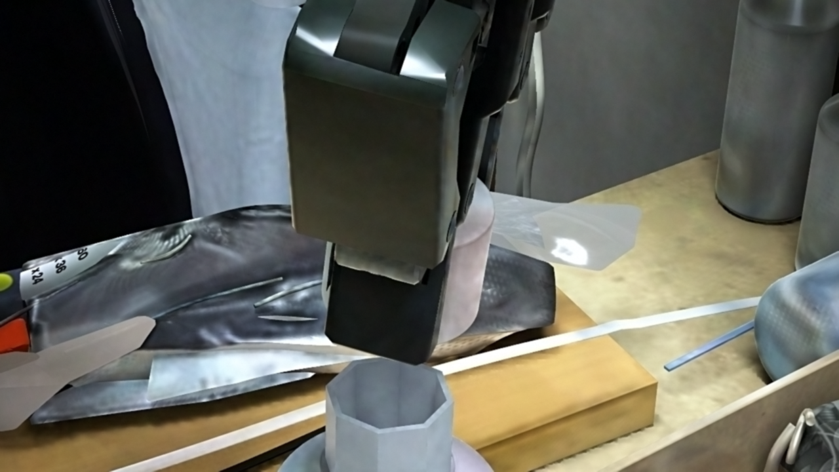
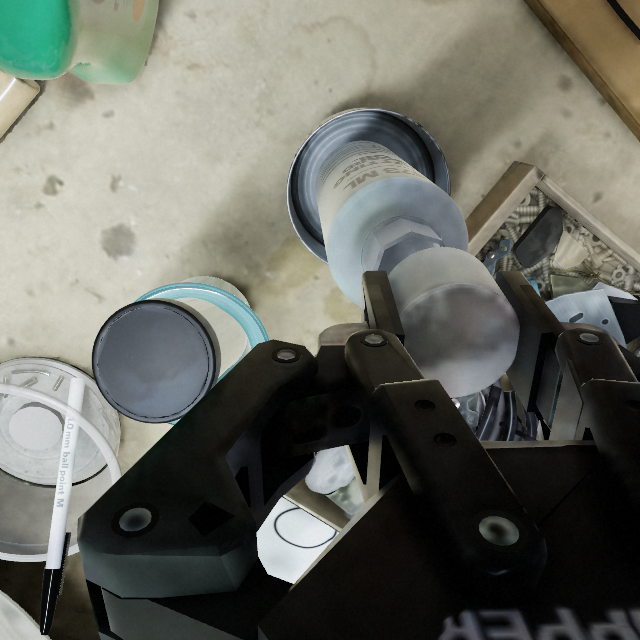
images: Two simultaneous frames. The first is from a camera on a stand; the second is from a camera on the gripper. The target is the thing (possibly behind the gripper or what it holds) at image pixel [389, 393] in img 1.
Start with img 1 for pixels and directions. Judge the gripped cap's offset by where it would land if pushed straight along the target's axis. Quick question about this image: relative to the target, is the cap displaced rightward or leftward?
It's displaced rightward.
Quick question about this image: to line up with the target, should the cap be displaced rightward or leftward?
It should be displaced leftward.
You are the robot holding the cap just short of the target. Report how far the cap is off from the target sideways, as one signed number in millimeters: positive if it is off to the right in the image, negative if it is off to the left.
+2 mm
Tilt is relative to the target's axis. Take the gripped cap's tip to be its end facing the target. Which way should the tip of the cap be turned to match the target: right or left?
Right
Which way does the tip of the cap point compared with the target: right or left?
Left
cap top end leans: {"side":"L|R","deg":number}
{"side":"R","deg":5.1}
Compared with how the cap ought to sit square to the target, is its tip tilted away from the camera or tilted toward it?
Away from the camera
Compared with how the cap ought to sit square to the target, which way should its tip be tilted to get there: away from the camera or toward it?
Toward it
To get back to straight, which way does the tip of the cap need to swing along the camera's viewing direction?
Toward the camera
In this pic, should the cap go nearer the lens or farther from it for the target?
Nearer
